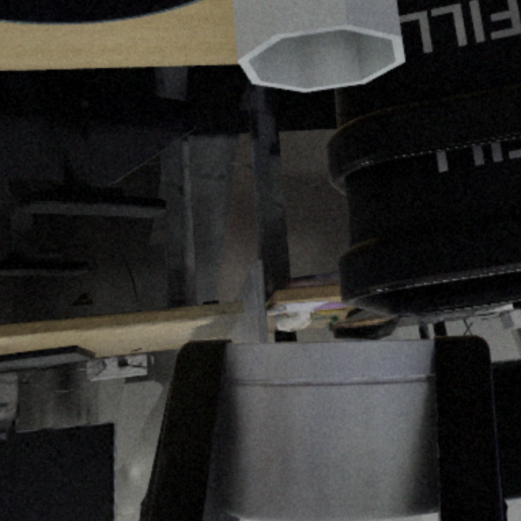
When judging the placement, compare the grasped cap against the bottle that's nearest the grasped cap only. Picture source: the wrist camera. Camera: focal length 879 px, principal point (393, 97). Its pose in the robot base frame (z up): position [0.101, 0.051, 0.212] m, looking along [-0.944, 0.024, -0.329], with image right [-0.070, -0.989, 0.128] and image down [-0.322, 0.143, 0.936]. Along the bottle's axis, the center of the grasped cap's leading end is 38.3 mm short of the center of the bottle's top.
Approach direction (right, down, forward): [-0.13, -0.94, 0.33]
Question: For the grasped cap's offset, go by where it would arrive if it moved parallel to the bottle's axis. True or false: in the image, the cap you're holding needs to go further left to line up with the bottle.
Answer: False
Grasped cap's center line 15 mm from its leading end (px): (335, 457)
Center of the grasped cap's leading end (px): (335, 340)
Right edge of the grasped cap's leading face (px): (443, 338)
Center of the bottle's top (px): (323, 61)
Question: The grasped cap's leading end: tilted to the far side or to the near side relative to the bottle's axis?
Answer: Near side
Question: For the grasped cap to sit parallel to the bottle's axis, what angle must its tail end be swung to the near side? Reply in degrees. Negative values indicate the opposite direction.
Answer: 4
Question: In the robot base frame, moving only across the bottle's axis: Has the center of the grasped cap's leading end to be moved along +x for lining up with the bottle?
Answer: Yes
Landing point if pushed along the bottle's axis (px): (308, 80)
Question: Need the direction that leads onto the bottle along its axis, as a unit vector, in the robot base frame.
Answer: [0.00, 0.00, -1.00]
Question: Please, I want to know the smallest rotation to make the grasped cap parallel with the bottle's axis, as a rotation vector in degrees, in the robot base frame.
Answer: [6, 3, 0]
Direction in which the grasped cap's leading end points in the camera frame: [-0.02, -0.96, 0.27]
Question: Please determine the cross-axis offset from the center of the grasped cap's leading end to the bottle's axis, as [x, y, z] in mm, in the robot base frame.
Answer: [6.8, -3.3, 0.0]
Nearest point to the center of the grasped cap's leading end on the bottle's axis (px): (353, 333)
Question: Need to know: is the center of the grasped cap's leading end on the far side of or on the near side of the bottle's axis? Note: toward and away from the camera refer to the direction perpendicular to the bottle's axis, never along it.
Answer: Far side
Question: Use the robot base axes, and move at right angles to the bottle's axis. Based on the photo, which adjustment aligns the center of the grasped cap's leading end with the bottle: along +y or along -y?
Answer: -y
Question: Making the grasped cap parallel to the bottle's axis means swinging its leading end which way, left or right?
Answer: Left
